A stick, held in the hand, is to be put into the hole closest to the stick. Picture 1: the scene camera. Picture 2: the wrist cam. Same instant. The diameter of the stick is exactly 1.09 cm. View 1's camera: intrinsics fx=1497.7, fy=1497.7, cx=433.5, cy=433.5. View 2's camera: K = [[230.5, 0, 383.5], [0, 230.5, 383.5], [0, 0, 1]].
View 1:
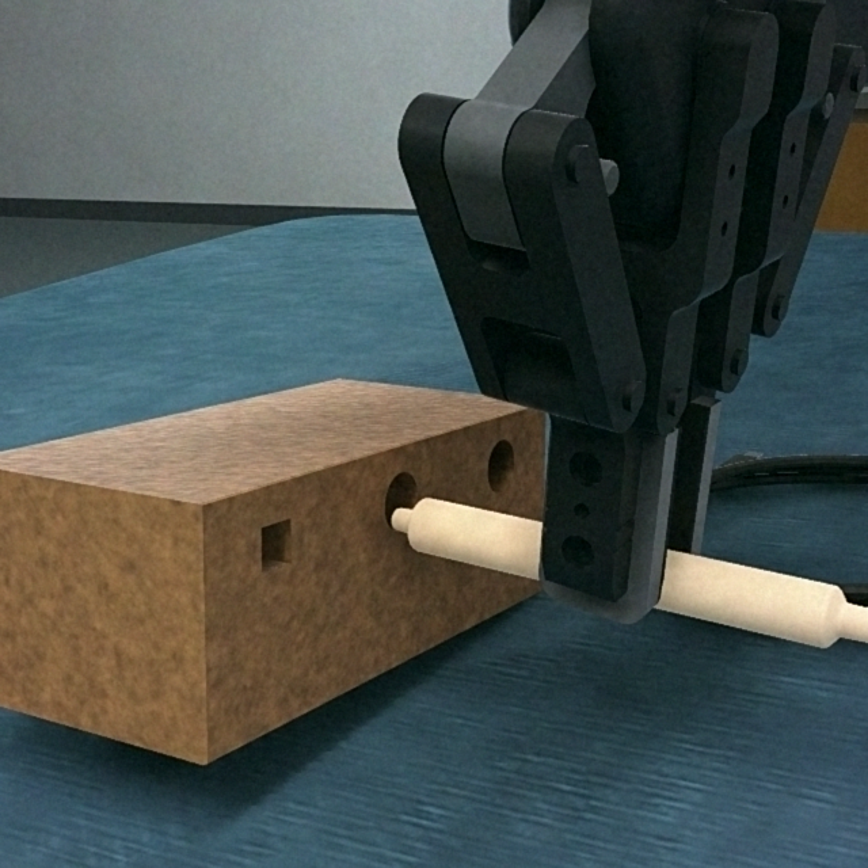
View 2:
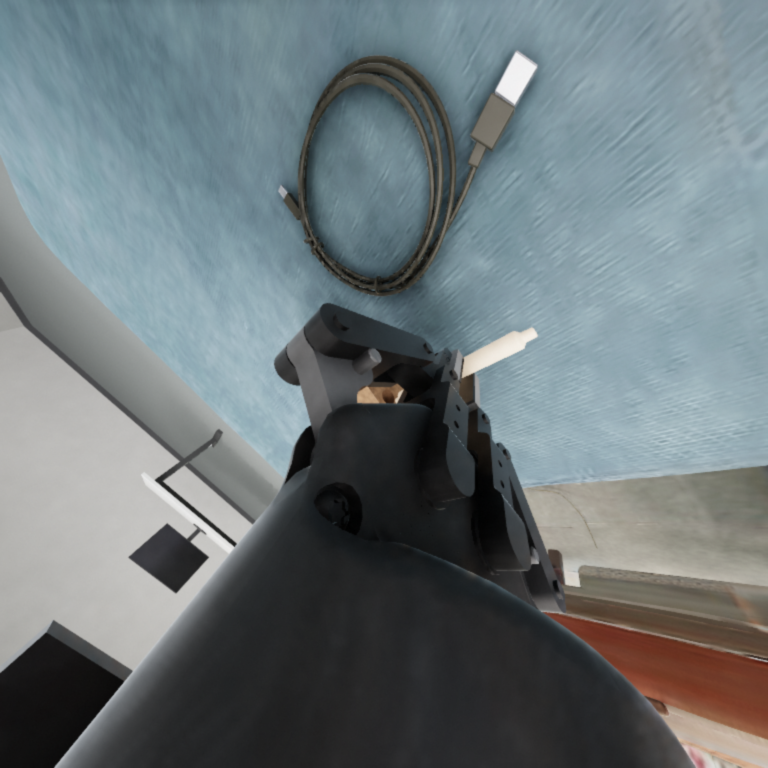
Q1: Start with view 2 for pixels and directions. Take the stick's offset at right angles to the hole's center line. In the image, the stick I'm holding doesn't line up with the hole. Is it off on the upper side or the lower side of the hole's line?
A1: lower
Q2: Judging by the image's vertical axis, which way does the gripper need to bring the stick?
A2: Up
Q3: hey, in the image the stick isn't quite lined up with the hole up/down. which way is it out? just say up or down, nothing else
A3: down
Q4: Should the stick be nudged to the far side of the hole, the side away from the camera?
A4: No
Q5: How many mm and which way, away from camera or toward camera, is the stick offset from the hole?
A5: 3 mm away from the camera.
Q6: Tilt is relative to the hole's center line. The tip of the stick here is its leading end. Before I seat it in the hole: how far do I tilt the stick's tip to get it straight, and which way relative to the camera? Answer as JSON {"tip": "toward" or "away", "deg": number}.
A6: {"tip": "away", "deg": 3}
